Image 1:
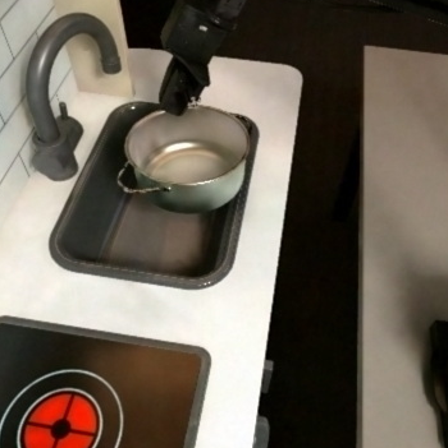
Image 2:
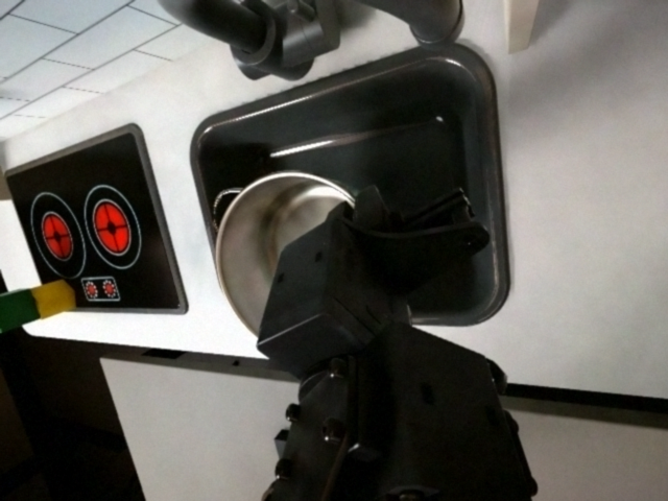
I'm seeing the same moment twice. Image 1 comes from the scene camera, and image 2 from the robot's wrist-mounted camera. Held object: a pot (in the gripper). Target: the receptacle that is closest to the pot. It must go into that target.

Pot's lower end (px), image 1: (191, 180)
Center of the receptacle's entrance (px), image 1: (163, 179)
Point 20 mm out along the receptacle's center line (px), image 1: (161, 166)
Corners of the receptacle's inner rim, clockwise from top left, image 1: (121, 101), (254, 119), (219, 283), (48, 256)
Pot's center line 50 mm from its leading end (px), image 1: (188, 142)
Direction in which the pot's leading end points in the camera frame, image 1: [-0.02, 0.64, 0.77]
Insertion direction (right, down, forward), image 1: [-0.03, 0.58, 0.81]
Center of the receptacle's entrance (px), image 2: (321, 212)
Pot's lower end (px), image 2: (327, 252)
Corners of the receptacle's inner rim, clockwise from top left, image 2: (188, 133), (476, 43), (498, 318), (231, 311)
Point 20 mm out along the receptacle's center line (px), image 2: (308, 217)
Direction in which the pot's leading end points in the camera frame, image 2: [0.37, -0.21, 0.90]
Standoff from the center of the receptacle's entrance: 3.5 mm
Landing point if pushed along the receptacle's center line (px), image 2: (329, 251)
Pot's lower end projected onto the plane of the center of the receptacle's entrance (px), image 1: (191, 182)
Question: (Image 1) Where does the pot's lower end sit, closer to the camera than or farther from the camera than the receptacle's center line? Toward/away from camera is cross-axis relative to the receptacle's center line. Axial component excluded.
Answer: Closer
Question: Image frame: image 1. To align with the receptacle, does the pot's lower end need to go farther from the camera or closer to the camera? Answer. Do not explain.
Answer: Farther
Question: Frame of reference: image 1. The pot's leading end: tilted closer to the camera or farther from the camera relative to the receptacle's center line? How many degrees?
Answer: Closer, 4°
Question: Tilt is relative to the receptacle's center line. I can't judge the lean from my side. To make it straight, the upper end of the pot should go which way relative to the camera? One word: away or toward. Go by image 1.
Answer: toward
